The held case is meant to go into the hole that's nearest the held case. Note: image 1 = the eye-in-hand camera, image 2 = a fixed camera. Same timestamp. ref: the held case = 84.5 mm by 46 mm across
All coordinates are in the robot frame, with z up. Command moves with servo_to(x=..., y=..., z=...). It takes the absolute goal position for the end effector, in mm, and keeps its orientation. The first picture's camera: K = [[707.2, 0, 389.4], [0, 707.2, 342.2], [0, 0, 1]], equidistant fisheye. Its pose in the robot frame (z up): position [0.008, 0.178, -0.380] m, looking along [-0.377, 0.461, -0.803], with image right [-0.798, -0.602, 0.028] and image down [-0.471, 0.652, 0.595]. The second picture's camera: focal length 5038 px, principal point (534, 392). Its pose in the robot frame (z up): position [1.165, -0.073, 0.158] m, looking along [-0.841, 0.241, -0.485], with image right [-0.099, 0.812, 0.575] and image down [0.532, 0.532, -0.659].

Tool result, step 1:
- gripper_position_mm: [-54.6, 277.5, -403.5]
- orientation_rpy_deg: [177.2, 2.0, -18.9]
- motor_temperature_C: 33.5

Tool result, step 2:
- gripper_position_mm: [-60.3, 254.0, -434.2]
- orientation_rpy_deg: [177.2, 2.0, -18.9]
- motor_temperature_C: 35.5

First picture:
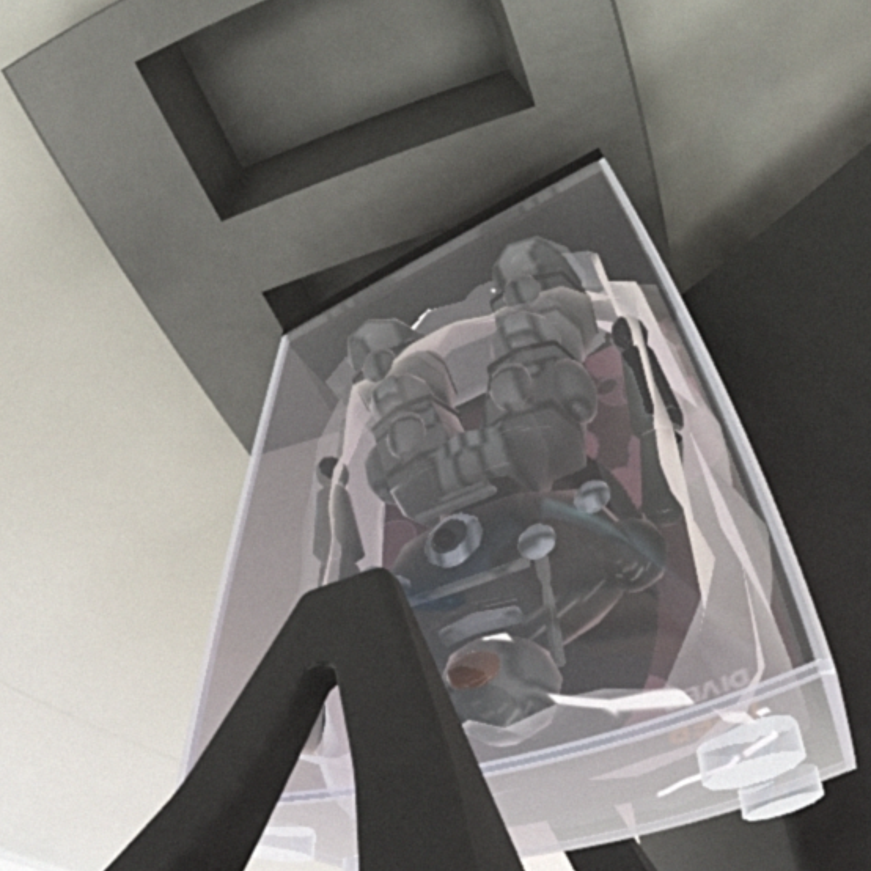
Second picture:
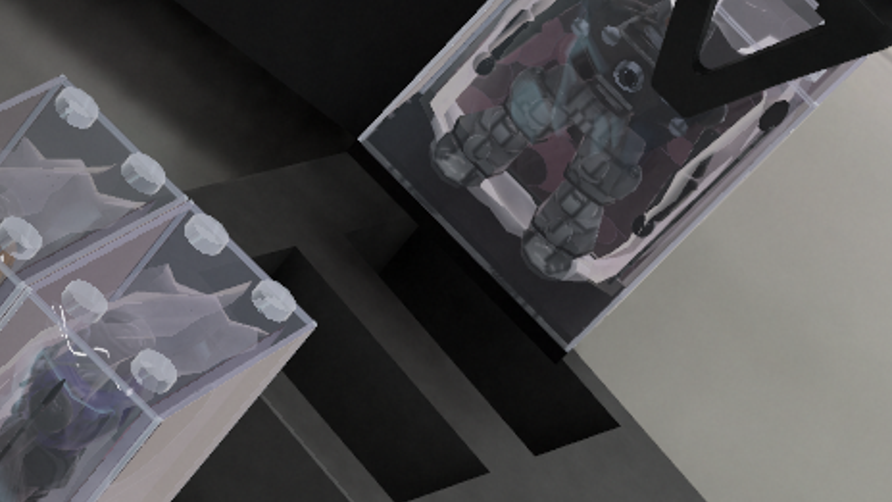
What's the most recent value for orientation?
[177.2, 2.0, -18.9]

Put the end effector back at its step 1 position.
servo_to(x=-54.6, y=277.5, z=-403.5)
